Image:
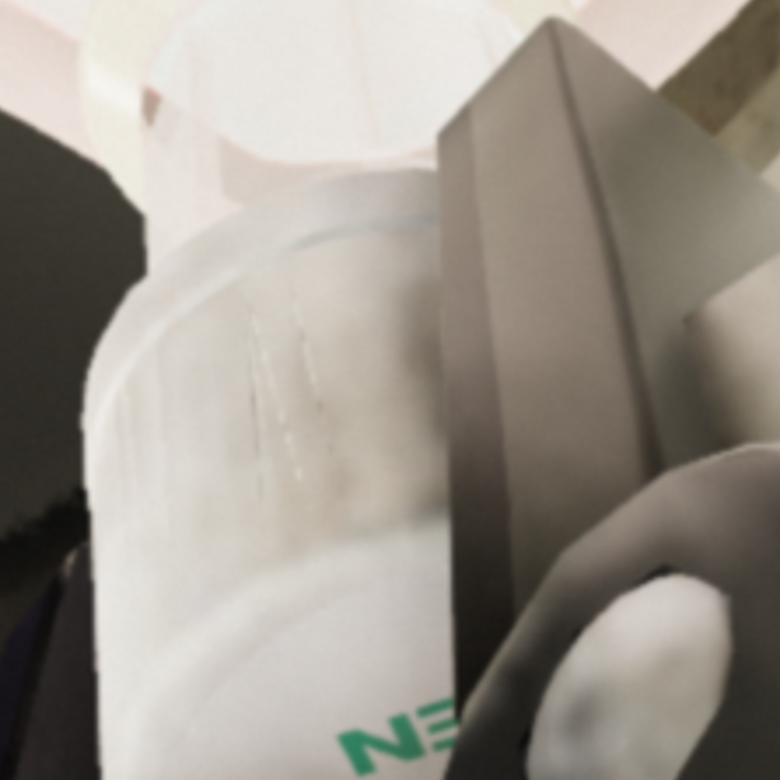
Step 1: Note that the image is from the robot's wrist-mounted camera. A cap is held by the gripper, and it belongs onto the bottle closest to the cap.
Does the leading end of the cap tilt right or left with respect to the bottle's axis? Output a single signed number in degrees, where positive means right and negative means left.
-2
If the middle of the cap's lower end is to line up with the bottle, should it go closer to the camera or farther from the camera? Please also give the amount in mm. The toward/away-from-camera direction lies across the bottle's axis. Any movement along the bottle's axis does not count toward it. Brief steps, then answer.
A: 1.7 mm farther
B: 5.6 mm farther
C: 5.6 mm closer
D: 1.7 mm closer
Leading end at (399, 428), bottle at (384, 329)
Gap along the axis ≈ 8.7 mm
Pushed straight on, it lands at (379, 308)
Its miss has a component of 22.2 px closer to the camera
Scale that way ≈ 12.87 px/mm
Offset = 22.2 / 12.87 = 1.7 mm
=> A
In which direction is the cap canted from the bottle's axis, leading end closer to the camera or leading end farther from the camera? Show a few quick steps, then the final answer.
Leading end at (399, 428)
10 mm back along its center line: (429, 568)
If it were straight, that would be at (426, 591)
The difference has a component of 20.0 px closer to the camera
At about 12.63 px/mm, that's 20.0 / 12.63 = 1.6 mm
Its rear end leans asin(1.6 / 10) = 9° that way, so its leading end points farther from the camera
=> farther
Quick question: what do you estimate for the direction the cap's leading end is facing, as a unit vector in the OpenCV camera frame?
[-0.16, -0.60, 0.78]
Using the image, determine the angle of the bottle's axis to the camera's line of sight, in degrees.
46
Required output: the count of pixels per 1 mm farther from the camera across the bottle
12.7
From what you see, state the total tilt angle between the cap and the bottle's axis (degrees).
9
